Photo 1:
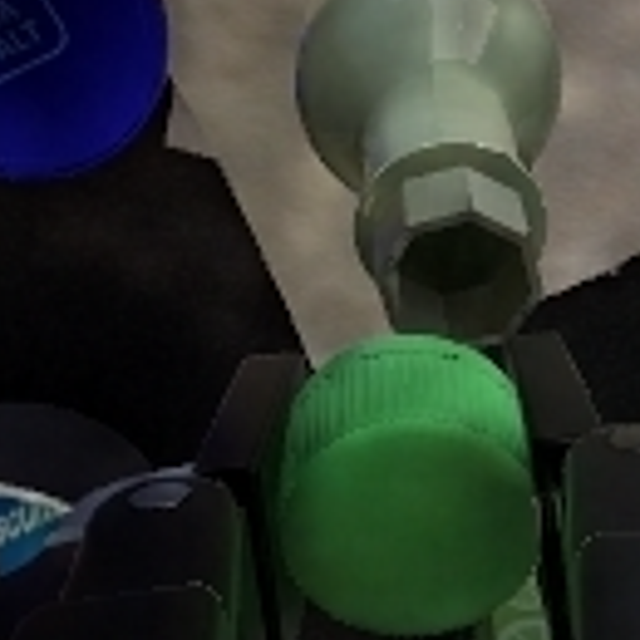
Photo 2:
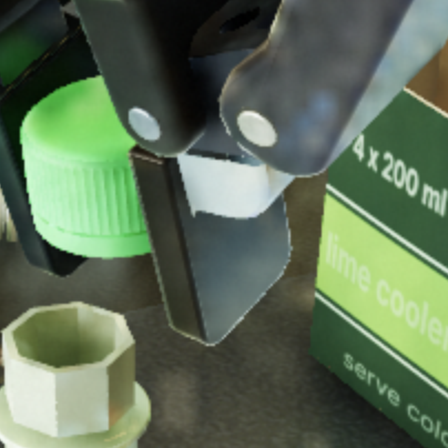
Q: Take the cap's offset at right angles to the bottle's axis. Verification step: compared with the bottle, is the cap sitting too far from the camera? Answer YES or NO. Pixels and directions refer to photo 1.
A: YES
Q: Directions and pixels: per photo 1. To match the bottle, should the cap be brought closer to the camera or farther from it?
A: Closer
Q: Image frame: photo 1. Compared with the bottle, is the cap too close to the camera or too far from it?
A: Too far
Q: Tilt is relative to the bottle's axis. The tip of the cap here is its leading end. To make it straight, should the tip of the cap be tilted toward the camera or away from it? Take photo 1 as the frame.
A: The tip should be tilted 7° toward the camera.
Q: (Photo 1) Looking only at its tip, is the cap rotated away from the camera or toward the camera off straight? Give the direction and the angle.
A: Away from the camera, 7°
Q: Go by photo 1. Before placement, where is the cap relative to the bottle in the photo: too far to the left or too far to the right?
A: It's too far to the left.
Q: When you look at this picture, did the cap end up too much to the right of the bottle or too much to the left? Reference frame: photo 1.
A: left
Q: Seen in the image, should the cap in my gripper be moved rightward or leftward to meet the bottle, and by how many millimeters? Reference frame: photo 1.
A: Rightward, 7 mm
